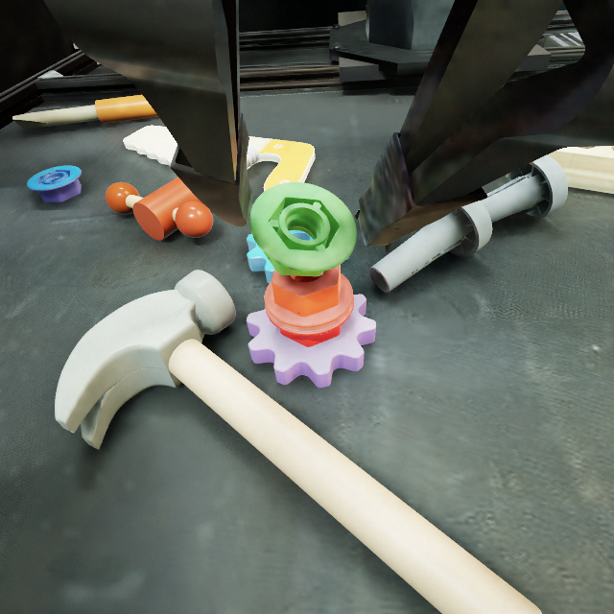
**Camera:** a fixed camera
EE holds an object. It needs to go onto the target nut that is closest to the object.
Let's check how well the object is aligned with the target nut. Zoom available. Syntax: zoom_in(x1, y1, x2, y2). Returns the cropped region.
zoom_in(220, 170, 360, 310)
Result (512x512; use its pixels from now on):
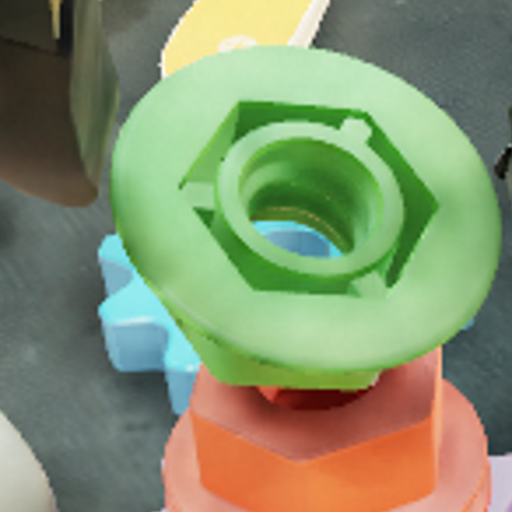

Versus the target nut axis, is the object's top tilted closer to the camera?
Yes

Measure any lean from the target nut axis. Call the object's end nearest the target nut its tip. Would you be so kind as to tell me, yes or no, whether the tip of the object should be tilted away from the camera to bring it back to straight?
No

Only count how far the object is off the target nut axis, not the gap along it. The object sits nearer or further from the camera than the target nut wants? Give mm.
Nearer, 1.9 mm.

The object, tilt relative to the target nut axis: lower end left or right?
Left

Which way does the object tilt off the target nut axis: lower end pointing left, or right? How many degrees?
Left, 15°

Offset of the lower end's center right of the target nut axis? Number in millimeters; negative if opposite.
-2.4

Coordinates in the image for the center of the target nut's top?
(317, 366)

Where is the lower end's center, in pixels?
(284, 277)

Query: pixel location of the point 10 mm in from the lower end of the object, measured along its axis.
(306, 212)

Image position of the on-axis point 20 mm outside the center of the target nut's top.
(302, 196)

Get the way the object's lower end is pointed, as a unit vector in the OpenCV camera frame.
[-0.21, 0.44, 0.87]

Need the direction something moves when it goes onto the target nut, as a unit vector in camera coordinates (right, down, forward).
[0.07, 0.71, 0.70]

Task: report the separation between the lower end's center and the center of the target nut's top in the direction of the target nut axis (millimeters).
12.6 mm

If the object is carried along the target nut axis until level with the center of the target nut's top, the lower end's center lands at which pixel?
(295, 380)

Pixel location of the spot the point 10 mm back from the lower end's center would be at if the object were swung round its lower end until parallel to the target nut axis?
(275, 185)

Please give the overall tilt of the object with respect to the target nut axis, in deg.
25°
